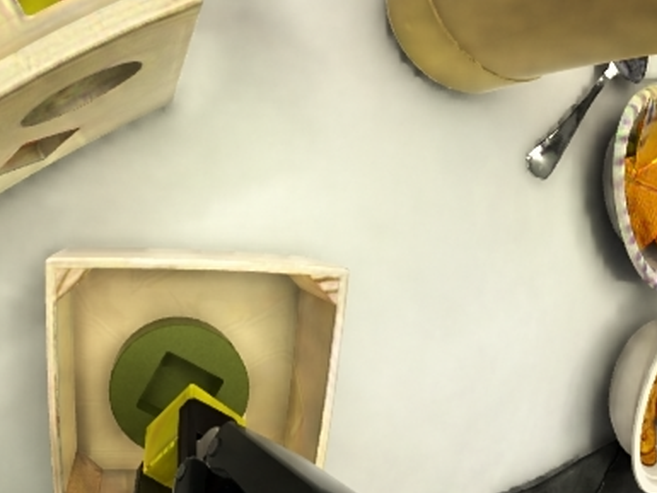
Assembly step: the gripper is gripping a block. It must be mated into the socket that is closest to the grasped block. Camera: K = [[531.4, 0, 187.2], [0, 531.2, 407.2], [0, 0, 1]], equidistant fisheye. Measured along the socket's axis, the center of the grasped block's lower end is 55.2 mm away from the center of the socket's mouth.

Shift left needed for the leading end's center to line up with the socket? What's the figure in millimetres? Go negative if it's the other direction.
+4
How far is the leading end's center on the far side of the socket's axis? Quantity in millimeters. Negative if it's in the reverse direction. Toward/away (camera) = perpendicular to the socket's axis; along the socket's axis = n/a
-5
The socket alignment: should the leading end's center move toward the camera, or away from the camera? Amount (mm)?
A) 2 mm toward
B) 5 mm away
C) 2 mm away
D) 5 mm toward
B
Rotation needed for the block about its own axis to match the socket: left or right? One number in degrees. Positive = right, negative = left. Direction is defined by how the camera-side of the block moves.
-10.0
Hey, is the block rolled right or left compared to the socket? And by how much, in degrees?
right, 10.0°
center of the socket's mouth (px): (179, 393)
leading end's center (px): (195, 424)
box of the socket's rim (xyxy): [134, 349, 225, 434]
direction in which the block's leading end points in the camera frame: [-0.01, -0.58, 0.82]
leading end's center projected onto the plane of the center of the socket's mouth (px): (185, 382)
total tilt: 15.0°
